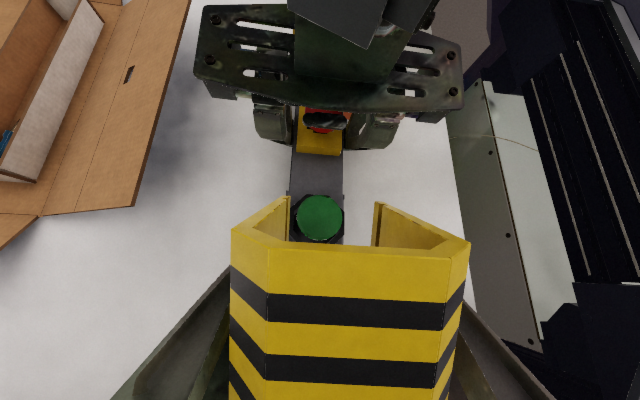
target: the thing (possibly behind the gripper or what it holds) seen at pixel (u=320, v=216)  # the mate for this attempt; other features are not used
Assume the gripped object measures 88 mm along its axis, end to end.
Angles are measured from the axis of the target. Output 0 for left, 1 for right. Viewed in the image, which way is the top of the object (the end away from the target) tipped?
0
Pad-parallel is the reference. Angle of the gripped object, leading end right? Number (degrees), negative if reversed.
-1
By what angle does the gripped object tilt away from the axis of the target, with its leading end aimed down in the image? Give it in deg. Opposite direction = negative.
-23
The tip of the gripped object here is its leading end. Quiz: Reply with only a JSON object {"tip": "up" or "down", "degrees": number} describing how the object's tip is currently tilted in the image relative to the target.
{"tip": "up", "degrees": 23}
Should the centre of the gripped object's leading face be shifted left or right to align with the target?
left
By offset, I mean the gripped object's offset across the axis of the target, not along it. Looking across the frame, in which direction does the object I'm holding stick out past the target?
To the right.
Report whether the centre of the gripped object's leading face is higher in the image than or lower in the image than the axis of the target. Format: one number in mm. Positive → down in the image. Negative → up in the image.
18
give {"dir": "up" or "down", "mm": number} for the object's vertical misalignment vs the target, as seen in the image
{"dir": "down", "mm": 18}
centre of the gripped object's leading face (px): [329, 240]
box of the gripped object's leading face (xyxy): [278, 195, 383, 282]
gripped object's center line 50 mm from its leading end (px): [336, 280]
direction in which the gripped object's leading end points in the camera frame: [0.00, -0.13, 0.99]
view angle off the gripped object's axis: 18 degrees
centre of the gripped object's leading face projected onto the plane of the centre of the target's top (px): [325, 242]
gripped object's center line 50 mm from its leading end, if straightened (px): [351, 226]
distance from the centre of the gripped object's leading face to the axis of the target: 18 mm
